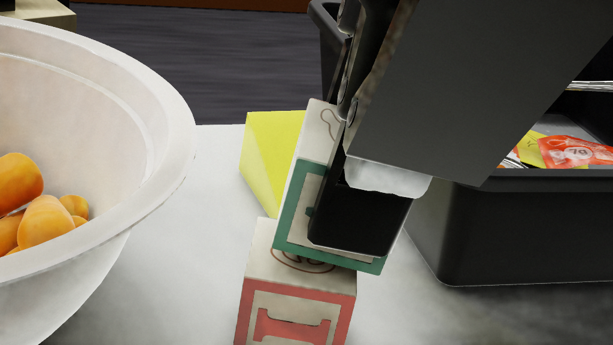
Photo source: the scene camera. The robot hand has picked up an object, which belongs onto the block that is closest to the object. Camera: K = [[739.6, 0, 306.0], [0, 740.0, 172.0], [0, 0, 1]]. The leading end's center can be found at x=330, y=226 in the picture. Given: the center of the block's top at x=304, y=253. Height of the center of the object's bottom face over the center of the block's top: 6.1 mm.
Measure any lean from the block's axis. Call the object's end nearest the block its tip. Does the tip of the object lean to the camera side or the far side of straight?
It leans to the far side, by 6°.
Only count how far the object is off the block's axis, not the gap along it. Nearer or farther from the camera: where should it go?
nearer
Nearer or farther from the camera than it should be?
farther
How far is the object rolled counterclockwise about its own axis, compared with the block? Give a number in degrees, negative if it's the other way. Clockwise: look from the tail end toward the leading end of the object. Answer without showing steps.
-1
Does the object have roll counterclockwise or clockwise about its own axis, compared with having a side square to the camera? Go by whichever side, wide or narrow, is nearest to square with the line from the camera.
Counterclockwise
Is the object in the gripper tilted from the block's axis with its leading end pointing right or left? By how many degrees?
Left, 5 degrees
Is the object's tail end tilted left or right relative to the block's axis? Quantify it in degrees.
Right, 5 degrees
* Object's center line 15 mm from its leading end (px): x=344, y=184
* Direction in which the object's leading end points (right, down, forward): [-0.24, 0.79, 0.56]
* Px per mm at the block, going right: 3.6
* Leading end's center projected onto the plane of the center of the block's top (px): x=326, y=244
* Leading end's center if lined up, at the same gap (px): x=308, y=234
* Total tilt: 8 degrees
